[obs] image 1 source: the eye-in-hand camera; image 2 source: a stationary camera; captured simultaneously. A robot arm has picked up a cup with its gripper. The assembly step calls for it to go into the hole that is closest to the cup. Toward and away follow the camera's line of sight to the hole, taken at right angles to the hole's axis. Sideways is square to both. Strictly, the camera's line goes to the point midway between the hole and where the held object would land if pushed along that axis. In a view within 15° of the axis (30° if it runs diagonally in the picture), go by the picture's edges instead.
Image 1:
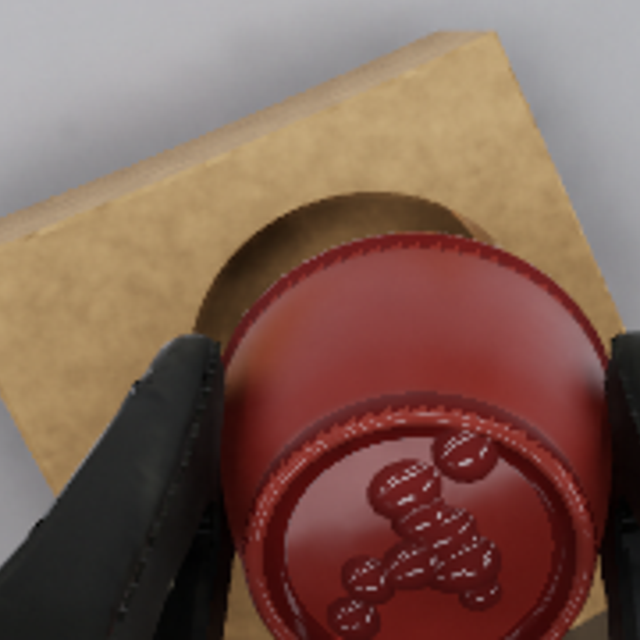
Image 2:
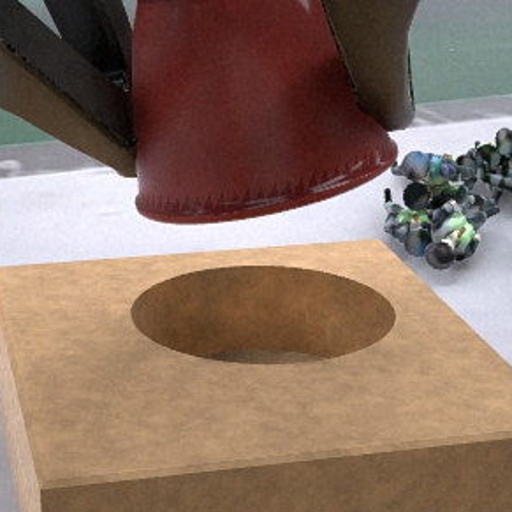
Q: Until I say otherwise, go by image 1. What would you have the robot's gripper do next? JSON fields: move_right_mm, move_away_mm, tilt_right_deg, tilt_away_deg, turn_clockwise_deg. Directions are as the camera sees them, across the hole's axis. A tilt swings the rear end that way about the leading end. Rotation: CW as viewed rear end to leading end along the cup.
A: {"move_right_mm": -0.1, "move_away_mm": -0.3, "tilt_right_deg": 11, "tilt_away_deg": 7, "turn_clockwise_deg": 0}
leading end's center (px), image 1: [414, 422]
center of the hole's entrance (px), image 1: [369, 363]
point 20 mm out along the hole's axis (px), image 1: [411, 419]
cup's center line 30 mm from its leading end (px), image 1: [420, 554]
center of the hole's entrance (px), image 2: [262, 310]
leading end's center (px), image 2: [266, 180]
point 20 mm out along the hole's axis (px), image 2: [265, 182]
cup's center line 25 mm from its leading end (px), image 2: [230, 6]
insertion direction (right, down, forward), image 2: [-0.01, 0.90, 0.45]
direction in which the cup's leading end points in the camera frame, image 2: [0.21, 0.89, 0.39]
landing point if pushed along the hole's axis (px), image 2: [264, 311]
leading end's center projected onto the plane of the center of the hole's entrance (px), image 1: [371, 364]
